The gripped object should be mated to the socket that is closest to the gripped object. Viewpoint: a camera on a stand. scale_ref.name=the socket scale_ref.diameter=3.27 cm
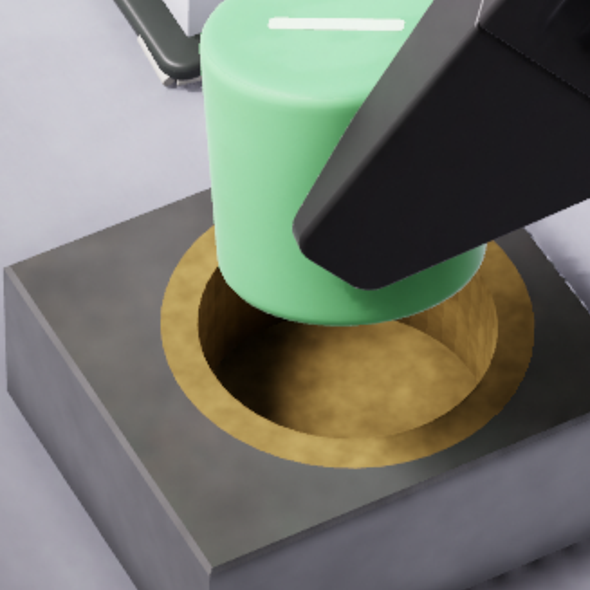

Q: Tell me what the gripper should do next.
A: Tilt the gripped object's tail end 5.3 degrees to the right and 15.7 degrees toward the viewer, pivoting on its bottom. Shift the gripped object 7 mm away from the viewer. Then push it straight in.
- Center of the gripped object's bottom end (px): x=352, y=257
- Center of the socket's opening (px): x=347, y=323
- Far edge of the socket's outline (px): x=352, y=211
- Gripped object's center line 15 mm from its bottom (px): x=344, y=136
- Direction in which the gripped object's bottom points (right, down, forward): [0.07, 0.84, 0.53]
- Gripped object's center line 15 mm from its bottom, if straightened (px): x=356, y=161
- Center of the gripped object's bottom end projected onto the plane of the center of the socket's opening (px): x=347, y=373
